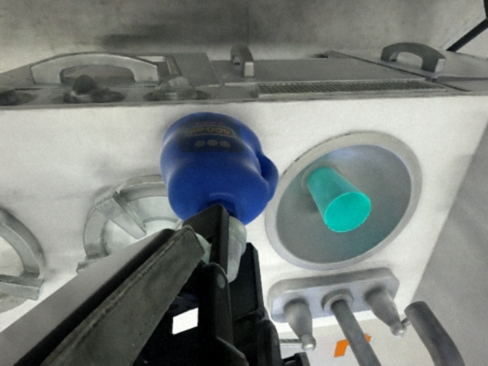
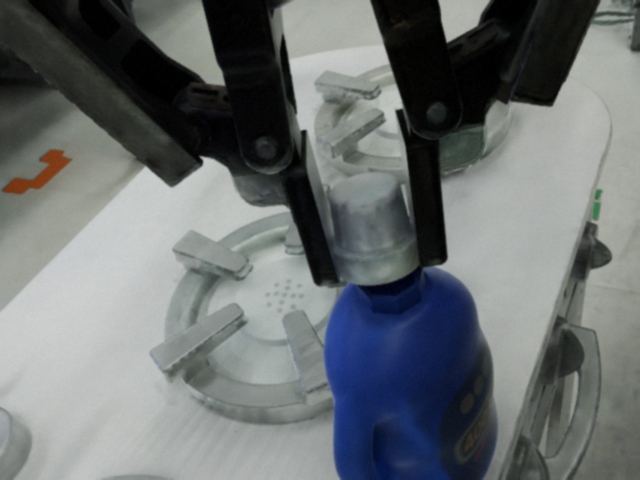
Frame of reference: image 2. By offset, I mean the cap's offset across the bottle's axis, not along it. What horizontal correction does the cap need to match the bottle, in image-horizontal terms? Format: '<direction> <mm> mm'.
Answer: right 1.9 mm
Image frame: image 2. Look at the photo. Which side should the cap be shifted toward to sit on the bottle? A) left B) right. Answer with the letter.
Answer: B
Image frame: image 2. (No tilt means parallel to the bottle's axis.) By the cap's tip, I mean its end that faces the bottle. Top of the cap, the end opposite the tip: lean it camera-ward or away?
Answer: Camera-ward
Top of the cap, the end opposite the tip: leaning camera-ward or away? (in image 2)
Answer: Away
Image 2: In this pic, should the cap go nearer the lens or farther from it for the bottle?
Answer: Nearer
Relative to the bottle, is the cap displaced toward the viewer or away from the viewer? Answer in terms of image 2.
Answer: Away from the viewer
